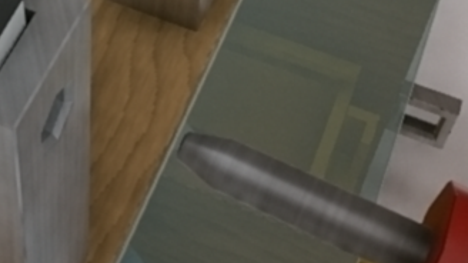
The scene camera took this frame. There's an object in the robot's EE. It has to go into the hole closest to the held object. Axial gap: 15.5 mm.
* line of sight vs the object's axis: 87°
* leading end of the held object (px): [180, 144]
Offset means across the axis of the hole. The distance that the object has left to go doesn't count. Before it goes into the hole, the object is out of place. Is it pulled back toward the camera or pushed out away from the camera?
Pulled back
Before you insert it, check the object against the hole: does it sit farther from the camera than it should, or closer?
Closer
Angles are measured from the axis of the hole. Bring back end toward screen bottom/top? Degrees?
Toward screen top, 3°
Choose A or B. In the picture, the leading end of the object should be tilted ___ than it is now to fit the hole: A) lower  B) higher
A
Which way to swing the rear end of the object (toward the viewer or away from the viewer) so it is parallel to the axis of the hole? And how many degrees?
toward, 4°
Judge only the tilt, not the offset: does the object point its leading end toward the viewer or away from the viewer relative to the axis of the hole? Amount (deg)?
toward, 4°
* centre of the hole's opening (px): [56, 117]
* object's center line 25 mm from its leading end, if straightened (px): [408, 236]
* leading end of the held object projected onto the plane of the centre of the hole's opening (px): [55, 93]
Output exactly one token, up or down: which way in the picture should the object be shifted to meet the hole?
down
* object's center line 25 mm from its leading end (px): [402, 246]
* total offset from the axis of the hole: 5.0 mm
